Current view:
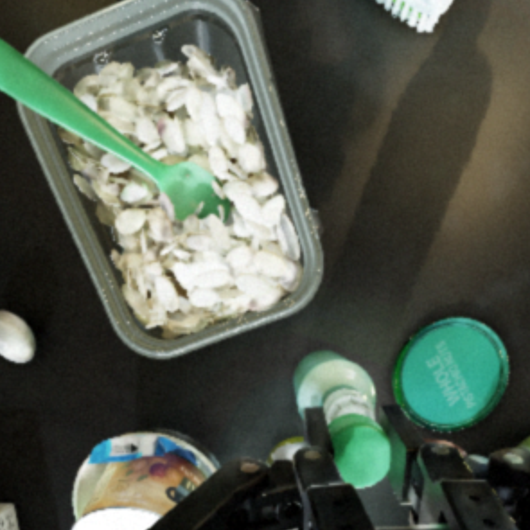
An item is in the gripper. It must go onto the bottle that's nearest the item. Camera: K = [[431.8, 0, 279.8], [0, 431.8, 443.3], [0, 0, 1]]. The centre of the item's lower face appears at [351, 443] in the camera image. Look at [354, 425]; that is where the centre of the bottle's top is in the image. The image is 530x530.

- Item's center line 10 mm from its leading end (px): [355, 449]
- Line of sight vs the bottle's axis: 16.6°
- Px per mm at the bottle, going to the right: 2.2
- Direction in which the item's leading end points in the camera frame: [0.00, -0.25, 0.97]
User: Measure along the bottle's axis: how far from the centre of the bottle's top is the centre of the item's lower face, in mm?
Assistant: Can't tell exactly from this far: roughly 24 to 45 mm. A closer look would settle it.
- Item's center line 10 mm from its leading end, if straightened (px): [355, 450]
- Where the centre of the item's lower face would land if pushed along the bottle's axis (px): [342, 427]
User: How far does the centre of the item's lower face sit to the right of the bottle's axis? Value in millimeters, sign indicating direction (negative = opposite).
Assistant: -6
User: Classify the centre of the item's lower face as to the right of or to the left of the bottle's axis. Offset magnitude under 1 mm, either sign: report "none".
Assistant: Left
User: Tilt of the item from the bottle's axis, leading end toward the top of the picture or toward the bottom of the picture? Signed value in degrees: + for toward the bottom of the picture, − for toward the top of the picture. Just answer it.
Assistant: +1.5
